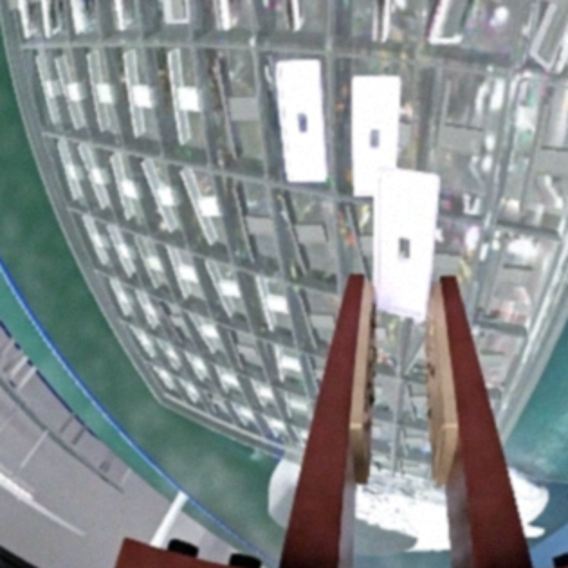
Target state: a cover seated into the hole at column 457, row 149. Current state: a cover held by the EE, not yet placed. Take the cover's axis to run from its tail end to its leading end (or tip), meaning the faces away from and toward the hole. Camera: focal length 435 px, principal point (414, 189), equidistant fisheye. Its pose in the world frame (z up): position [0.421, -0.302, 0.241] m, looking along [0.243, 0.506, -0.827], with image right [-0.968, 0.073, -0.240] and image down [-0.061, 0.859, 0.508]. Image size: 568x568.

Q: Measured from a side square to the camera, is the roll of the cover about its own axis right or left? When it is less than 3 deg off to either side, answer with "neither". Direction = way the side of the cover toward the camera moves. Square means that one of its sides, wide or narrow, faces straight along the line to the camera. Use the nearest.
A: left
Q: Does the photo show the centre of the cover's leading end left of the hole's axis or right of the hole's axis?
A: left
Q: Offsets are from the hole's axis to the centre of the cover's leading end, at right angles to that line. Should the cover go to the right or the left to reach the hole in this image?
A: The right
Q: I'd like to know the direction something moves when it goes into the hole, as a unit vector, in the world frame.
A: [0.00, 0.00, -1.00]
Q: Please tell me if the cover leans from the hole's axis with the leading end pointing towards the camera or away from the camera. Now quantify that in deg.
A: away, 1 deg
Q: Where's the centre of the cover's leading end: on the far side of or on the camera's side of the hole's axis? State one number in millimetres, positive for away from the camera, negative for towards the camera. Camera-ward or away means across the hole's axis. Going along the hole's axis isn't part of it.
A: 9
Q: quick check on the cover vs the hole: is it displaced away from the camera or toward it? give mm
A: away from the camera, 9 mm
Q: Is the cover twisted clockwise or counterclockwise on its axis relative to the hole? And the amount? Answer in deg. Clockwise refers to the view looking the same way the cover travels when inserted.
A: counterclockwise, 1 deg
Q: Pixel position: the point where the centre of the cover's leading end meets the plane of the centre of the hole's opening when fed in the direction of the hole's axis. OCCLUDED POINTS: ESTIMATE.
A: (435, 174)
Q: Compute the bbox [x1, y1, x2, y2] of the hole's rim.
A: [412, 65, 511, 222]
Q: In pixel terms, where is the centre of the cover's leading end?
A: (405, 246)
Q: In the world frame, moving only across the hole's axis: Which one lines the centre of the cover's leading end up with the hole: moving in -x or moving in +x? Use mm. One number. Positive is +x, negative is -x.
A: -6
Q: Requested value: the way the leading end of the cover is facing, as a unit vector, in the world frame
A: [0.00, 0.03, -1.00]
